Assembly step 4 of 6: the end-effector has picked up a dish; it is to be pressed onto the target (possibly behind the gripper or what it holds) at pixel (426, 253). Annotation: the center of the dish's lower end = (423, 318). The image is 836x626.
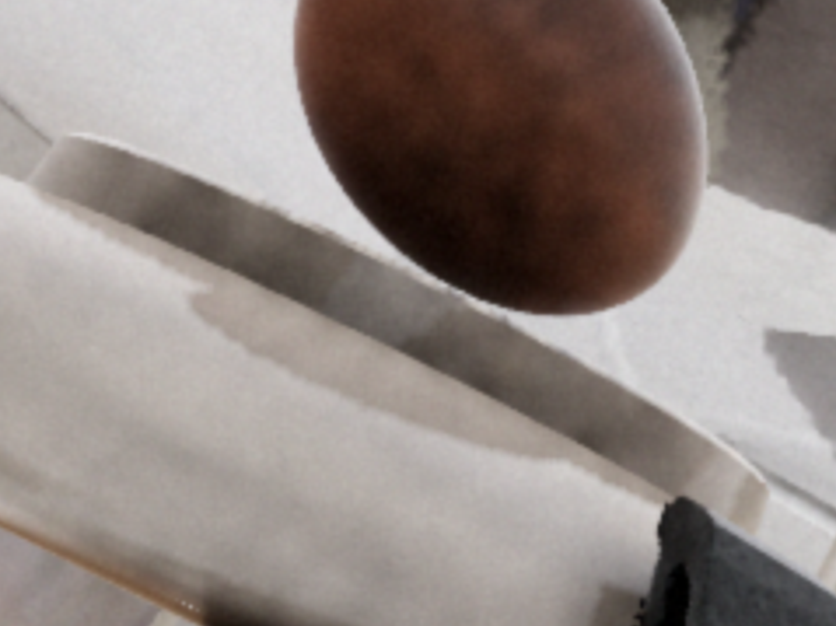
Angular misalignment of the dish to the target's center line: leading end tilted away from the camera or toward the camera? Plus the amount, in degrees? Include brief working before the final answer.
If it were straight, the dish would be seen about 81° from end-on
It's seen about 85° from end-on
Its rear end leans 85 - 81 = 4° away from the camera, so its leading end points toward the camera
So: Toward, 4 degrees
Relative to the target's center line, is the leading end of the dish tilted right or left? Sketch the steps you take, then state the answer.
Leading end at (423, 318)
30 mm back along its center line: (302, 558)
If it were straight, that would be at (277, 544)
The difference has a component of 28.9 px right
At about 9.06 px/mm, that's 28.9 / 9.06 = 3.2 mm
Its rear end leans asin(3.2 / 30) = 6° that way, so its leading end points left
So: Left
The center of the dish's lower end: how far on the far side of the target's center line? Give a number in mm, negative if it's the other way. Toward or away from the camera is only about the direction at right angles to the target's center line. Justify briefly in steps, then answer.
Leading end at (423, 318), target at (426, 253)
Gap along the axis ≈ 7.3 mm
Pushed straight on, it lands at (457, 264)
Its miss has a component of 7.6 px toward the camera
Scale that way ≈ 1.67 px/mm
Offset = 7.6 / 1.67 = 4.6 mm
So: -4.6
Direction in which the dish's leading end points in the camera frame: [0.45, -0.89, 0.07]
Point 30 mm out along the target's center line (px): (284, 473)
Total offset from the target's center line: 5.8 mm
